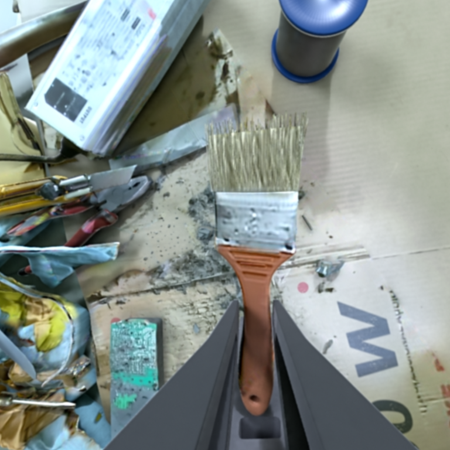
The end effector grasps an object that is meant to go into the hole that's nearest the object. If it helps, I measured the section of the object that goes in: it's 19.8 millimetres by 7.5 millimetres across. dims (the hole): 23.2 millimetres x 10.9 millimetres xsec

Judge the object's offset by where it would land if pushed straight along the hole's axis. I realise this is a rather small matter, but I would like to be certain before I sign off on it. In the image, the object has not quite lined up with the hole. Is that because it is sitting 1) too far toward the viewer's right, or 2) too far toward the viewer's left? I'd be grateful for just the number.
2
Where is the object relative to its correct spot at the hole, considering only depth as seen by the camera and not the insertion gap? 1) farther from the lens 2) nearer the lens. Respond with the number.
1
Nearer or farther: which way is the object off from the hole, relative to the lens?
Farther
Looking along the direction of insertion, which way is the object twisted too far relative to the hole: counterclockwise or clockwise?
clockwise
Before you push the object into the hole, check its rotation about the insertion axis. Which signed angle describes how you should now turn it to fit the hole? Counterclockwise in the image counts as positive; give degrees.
+13°
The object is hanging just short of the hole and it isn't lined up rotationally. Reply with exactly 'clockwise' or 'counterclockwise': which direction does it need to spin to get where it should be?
counterclockwise
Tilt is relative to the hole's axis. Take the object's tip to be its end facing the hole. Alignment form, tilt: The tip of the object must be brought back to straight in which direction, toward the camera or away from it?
The tip must be brought back 10° toward the camera.
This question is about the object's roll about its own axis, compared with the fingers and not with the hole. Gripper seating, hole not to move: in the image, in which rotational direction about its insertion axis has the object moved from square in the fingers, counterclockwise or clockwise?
Clockwise
